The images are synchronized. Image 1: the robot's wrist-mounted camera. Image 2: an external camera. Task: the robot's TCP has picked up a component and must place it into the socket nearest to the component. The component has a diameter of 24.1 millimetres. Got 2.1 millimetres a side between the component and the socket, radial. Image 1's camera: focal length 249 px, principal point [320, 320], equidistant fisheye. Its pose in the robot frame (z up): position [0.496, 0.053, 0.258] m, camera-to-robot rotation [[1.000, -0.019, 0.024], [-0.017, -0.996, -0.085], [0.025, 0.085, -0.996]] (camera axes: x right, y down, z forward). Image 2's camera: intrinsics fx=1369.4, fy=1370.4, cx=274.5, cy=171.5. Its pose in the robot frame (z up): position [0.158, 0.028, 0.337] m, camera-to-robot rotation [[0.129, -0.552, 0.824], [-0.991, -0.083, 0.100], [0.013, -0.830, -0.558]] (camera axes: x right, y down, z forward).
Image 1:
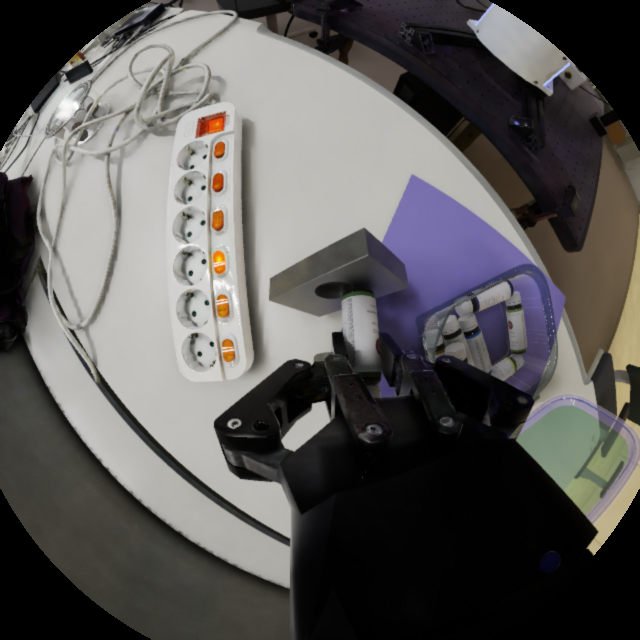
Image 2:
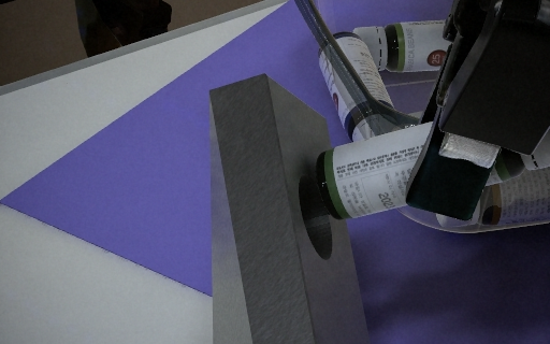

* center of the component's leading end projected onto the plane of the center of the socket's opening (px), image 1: [357, 290]
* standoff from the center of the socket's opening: 0.0019 m
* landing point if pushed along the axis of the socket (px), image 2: [321, 188]
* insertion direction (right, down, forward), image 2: [-0.92, 0.26, 0.30]

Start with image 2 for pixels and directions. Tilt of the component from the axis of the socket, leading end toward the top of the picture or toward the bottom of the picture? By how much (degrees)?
1.1° up
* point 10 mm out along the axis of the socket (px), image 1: [335, 303]

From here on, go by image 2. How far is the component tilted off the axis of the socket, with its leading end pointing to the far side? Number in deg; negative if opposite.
0.5

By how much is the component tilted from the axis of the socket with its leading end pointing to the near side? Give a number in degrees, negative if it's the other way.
-0.5
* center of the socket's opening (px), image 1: [334, 290]
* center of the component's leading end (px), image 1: [357, 293]
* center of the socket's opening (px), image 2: [315, 216]

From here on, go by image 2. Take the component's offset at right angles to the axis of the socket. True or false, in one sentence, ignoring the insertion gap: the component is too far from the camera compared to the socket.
True, it is too far from the camera.
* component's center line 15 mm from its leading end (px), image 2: [369, 176]
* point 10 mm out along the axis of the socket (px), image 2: [345, 208]

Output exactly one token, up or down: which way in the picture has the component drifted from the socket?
up
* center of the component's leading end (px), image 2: [326, 187]
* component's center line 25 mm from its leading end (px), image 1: [360, 326]
